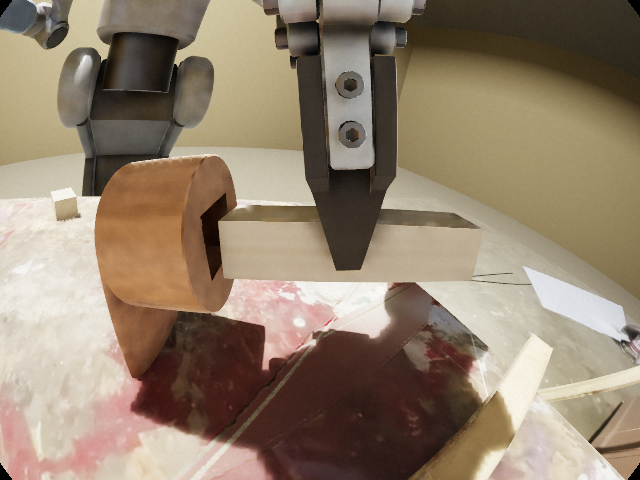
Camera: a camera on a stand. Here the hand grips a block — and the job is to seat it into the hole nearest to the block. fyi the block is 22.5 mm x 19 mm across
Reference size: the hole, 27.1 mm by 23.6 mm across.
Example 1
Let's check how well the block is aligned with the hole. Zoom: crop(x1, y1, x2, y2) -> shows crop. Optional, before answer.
crop(130, 80, 500, 450)
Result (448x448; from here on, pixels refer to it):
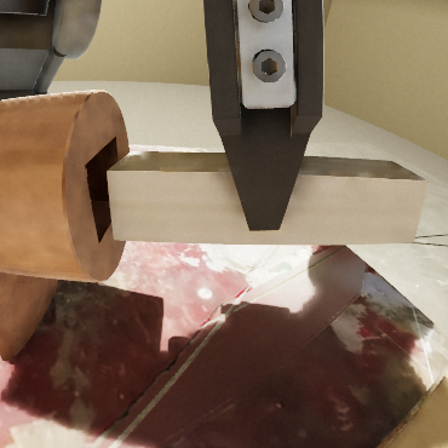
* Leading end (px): x=122, y=192
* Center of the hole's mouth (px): x=107, y=186
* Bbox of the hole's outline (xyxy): [84, 136, 123, 244]
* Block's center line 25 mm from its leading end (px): x=210, y=194
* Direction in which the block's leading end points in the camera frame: [-1.00, -0.02, -0.03]
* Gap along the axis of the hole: 6.4 mm
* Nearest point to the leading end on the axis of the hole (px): x=127, y=186
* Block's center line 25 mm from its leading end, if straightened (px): x=210, y=193
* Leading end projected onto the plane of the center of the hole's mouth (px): x=101, y=192
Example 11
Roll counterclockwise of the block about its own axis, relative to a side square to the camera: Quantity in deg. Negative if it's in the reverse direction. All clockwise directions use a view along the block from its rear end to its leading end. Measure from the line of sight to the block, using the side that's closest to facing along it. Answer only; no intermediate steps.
19
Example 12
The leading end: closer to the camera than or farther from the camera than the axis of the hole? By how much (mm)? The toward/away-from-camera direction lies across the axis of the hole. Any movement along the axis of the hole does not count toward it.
4.9 mm closer
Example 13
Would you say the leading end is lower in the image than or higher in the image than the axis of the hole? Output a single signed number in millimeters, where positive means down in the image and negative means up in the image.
1.8
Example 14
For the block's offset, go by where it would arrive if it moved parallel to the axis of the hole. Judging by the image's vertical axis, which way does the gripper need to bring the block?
Up
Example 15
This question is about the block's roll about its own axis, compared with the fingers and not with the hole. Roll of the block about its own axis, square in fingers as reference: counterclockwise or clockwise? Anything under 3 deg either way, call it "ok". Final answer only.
Clockwise
